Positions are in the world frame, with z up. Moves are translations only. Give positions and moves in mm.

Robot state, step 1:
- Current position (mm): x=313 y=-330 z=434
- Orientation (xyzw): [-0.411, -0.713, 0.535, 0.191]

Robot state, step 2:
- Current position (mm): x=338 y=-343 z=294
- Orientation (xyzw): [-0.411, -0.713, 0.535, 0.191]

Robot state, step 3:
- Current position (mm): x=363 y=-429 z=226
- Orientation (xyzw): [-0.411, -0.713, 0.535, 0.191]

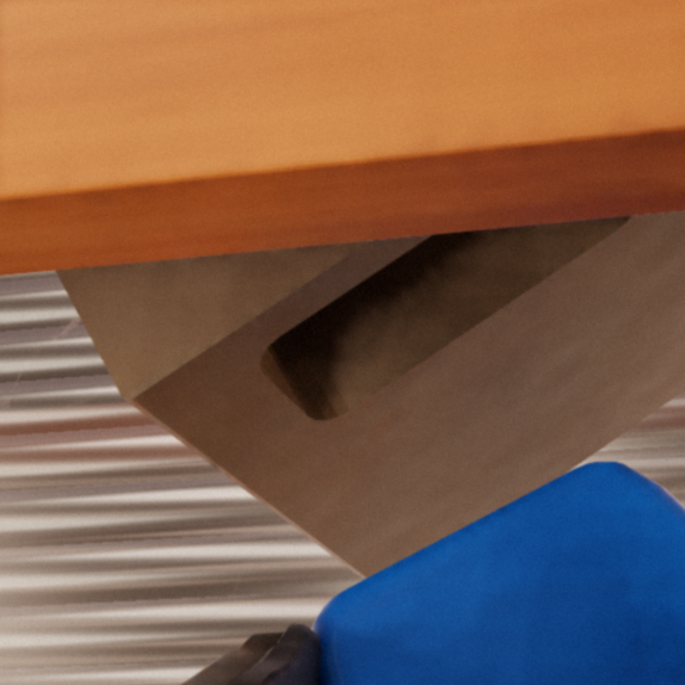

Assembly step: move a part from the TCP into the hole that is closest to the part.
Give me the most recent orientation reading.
[-0.411, -0.713, 0.535, 0.191]

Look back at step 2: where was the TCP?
x=338 y=-343 z=294

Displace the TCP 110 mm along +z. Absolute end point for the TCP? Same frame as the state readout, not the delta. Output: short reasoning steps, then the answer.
Now at x=363 y=-429 z=226
Move by x=0 y=0 z=110
x: 363 + 0 = 363
y: -429 + 0 = -429
z: 226 + 110 = 336
So: x=363 y=-429 z=336
